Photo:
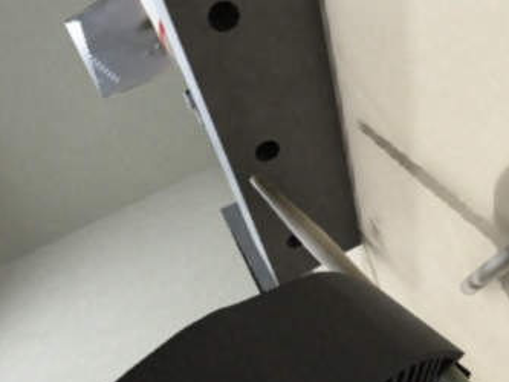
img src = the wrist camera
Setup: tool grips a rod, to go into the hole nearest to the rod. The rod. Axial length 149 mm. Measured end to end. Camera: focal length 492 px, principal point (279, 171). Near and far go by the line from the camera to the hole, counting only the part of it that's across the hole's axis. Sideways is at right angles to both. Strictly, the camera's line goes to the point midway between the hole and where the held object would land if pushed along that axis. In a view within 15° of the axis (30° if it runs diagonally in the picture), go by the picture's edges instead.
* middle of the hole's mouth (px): (267, 151)
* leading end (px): (255, 178)
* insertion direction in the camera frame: [-0.41, -0.57, 0.72]
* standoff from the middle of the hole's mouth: 10.3 mm
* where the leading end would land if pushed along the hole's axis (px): (244, 161)
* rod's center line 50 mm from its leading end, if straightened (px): (328, 291)
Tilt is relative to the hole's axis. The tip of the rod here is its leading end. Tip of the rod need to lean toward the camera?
Yes
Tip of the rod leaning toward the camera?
No
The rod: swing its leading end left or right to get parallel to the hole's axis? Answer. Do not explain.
right
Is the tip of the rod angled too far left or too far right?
Too far left
